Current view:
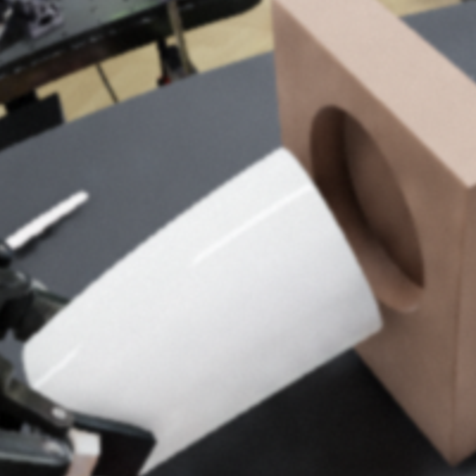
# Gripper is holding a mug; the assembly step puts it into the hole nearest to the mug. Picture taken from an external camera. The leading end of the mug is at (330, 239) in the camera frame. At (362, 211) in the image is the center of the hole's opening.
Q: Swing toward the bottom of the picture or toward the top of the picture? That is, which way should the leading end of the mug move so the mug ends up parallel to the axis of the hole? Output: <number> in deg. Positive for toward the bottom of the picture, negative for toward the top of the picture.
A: 5
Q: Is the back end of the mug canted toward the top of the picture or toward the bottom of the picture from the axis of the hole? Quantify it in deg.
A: 5° down
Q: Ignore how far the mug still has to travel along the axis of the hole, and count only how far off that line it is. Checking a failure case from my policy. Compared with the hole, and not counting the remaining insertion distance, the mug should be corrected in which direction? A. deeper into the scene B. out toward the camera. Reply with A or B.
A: B
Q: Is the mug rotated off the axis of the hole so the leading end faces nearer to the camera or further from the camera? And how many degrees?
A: 10° nearer
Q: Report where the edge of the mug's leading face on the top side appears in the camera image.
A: (281, 148)
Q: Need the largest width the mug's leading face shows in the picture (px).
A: 206
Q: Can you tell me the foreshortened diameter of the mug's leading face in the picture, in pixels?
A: 27
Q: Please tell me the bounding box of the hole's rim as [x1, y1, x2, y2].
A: [310, 105, 424, 312]
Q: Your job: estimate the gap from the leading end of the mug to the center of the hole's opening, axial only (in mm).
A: 8.4
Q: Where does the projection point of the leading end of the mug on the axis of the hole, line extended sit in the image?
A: (343, 220)
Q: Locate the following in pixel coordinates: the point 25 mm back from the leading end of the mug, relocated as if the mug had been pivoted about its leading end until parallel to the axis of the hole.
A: (276, 266)
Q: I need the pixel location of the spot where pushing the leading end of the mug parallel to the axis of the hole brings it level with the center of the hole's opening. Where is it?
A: (347, 230)
